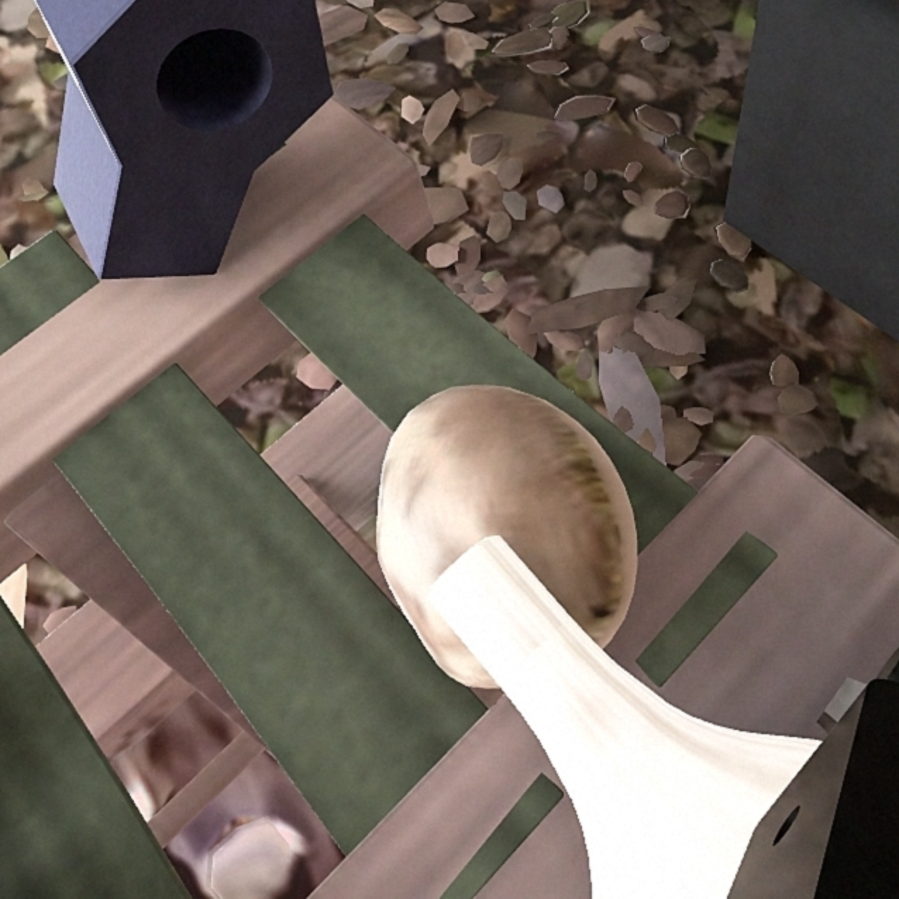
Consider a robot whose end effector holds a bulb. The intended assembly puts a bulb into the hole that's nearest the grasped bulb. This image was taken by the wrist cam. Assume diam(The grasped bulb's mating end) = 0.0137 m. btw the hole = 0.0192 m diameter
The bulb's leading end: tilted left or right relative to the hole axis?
left
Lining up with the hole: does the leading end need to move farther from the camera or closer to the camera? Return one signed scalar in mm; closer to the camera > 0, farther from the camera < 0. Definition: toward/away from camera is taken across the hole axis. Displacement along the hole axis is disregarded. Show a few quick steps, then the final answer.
Leading end at (460, 562), hole at (216, 82)
Gap along the axis ≈ 90.7 mm
Pushed straight in, it lands at (187, 114)
Its miss has a component of 15.0 px farther from the camera
Scale that way ≈ 5.11 px/mm
Offset = 15.0 / 5.11 = 2.9 mm
Answer: +2.9
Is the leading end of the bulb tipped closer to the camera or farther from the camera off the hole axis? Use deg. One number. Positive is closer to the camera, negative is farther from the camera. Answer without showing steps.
+11
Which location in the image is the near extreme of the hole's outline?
(189, 36)
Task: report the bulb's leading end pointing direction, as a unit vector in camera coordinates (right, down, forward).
[-0.67, -0.70, 0.24]
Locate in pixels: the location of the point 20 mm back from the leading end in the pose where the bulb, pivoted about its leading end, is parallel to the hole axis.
(551, 711)
